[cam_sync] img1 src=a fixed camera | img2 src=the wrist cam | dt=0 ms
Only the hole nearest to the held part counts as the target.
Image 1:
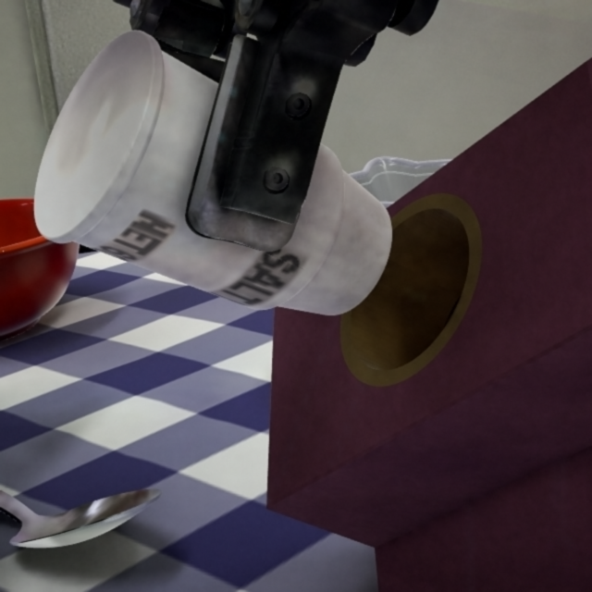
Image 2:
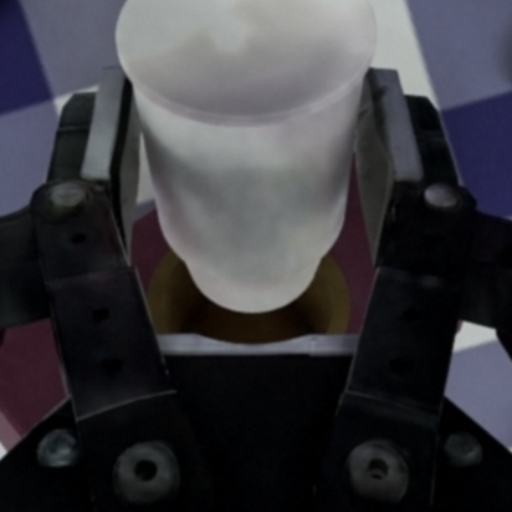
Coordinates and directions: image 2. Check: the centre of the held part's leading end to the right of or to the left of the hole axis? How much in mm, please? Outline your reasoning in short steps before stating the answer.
Leading end at x=253, y=264, hole at x=248, y=300
Gap along the axis ≈ 15.7 mm
Pushed straight in, it lands at x=252, y=302
Its miss has a component of 4.0 px right
Scale that way ≈ 4.15 px/mm
Offset = 4.0 / 4.15 = 1.0 mm
=> 1.0 mm right

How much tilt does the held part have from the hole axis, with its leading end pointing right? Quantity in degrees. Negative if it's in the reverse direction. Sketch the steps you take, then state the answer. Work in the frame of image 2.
Leading end at x=253, y=264
50 mm back along its center line: x=248, y=107
If it were straight, that would be at x=257, y=112
The difference has a component of 8.8 px left
At about 5.26 px/mm, that's 8.8 / 5.26 = 1.7 mm
Its back end leans asin(1.7 / 50) = 2° that way, so its leading end points right
=> 2

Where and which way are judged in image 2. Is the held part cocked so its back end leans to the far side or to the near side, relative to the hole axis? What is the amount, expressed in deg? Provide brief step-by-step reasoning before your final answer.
Leading end at x=253, y=264
50 mm back along its center line: x=248, y=107
If it were straight, that would be at x=257, y=112
The difference has a component of 4.7 px to the far side
At about 3.81 px/mm, that's 4.7 / 3.81 = 1.2 mm
Its back end leans asin(1.2 / 50) = 1° that way, so its leading end points to the near side
=> 1° to the far side
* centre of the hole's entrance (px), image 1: x=407, y=288
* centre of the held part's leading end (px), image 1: x=355, y=259
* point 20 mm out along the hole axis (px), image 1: x=342, y=255
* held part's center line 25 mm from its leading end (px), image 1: x=269, y=218
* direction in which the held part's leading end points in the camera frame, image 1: [0.78, 0.34, 0.52]
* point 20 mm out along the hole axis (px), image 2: x=249, y=251
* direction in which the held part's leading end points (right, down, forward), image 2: [0.01, 0.66, 0.75]
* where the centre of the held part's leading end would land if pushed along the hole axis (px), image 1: x=405, y=285

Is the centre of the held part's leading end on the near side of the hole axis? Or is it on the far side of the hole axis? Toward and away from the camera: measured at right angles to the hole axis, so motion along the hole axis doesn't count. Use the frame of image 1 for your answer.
far side

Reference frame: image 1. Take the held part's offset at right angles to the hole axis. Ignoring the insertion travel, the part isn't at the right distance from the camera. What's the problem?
It's too far from the camera.

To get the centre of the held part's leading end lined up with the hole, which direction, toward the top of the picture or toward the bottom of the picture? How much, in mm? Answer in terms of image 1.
0.5 mm down
